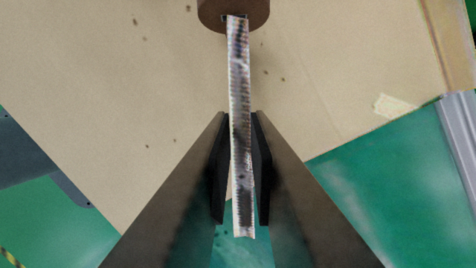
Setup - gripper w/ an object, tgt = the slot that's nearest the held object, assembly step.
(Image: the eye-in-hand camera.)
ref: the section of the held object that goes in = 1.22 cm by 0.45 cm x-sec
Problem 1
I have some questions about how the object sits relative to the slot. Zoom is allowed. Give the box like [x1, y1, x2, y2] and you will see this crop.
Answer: [180, 0, 300, 120]
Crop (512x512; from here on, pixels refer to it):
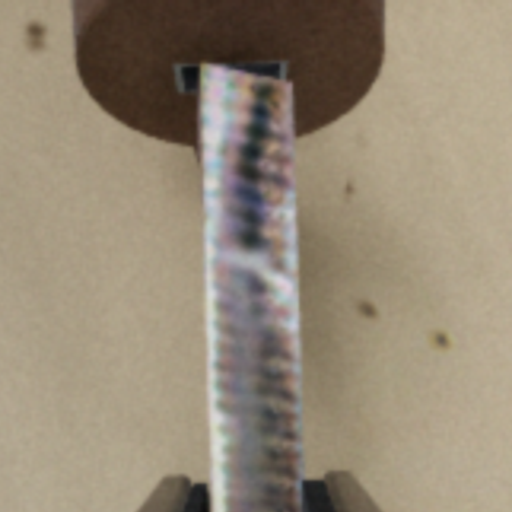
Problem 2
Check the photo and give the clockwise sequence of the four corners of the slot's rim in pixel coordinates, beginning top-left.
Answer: (180, 66), (280, 63), (277, 88), (184, 91)
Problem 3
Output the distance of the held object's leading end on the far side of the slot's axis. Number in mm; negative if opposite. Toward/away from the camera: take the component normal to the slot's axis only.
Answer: -7
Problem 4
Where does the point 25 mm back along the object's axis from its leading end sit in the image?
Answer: (248, 278)
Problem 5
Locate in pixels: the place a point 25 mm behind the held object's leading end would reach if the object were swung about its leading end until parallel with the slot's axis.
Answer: (249, 279)
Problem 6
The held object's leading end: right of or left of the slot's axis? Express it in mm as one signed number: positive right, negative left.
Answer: 2
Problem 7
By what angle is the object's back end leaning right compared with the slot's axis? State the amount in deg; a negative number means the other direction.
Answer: -0.4
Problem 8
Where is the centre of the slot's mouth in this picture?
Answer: (230, 77)
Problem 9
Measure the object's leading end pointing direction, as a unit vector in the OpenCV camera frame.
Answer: [-0.03, -0.99, -0.16]
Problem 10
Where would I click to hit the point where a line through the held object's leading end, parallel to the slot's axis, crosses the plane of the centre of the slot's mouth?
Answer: (242, 44)
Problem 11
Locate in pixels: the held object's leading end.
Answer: (243, 76)
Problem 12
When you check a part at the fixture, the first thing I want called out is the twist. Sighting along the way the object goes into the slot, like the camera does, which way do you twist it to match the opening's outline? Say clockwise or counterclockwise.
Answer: counterclockwise
